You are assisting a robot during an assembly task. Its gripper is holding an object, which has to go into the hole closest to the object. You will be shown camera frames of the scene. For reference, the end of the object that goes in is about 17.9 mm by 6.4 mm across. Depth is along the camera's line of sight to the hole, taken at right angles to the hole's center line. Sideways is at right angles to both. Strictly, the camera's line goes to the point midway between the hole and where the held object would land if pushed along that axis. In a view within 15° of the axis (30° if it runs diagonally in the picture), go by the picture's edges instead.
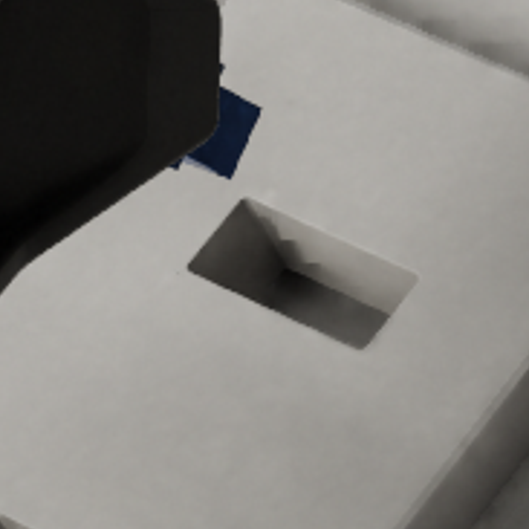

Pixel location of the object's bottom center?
[165, 114]
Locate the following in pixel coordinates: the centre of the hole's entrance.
[301, 271]
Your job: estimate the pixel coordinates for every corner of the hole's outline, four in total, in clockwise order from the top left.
[242, 194], [421, 275], [362, 351], [184, 268]
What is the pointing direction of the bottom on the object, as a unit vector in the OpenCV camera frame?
[0.56, 0.24, 0.79]
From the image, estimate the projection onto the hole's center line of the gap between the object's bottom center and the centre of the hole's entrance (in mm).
30.2 mm
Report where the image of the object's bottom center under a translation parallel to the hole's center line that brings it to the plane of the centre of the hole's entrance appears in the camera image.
[288, 325]
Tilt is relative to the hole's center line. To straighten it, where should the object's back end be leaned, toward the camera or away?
It should be leaned away from the camera.
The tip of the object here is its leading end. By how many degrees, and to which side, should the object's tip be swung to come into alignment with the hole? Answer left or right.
19 degrees, left
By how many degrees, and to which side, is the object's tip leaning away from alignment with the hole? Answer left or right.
19 degrees, right
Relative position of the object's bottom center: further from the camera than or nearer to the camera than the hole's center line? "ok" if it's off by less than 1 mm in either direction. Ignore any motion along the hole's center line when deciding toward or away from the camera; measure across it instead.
nearer
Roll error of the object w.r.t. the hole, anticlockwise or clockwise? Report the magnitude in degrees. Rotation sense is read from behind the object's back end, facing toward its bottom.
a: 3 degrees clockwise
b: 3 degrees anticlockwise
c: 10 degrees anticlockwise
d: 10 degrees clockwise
b
